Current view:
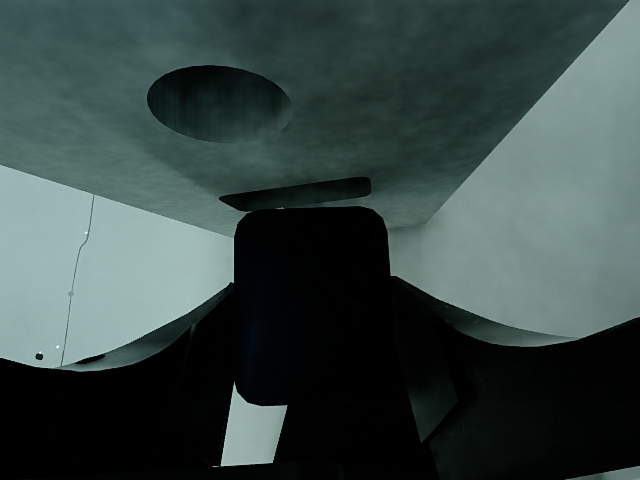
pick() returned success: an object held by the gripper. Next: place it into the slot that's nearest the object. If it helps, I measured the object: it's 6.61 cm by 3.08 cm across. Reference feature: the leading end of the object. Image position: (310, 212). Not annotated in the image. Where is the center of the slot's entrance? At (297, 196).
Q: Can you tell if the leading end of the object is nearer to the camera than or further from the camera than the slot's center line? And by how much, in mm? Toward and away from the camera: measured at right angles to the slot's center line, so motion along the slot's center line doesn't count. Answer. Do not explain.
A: 2.3 mm further

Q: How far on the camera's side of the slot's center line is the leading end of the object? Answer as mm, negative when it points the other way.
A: -2.3

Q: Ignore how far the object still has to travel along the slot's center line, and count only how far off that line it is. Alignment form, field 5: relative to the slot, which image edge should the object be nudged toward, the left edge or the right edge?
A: Left edge

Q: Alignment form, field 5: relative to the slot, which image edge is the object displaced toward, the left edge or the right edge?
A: Right edge

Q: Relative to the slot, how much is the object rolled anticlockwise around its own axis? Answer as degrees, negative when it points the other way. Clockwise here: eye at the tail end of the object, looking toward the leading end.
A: -10.4

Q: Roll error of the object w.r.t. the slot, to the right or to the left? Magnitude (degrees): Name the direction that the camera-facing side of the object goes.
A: 10.4° right

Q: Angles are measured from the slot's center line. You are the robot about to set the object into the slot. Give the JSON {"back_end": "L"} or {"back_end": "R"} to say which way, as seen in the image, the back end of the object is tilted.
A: {"back_end": "L"}
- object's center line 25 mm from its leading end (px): (312, 266)
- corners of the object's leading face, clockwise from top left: (247, 207), (372, 203), (363, 217), (258, 220)
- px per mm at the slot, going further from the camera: 0.6
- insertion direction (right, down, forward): [-0.09, -0.99, 0.15]
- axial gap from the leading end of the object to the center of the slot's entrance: 7.6 mm
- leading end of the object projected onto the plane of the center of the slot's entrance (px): (309, 197)
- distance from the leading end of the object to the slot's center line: 5.8 mm
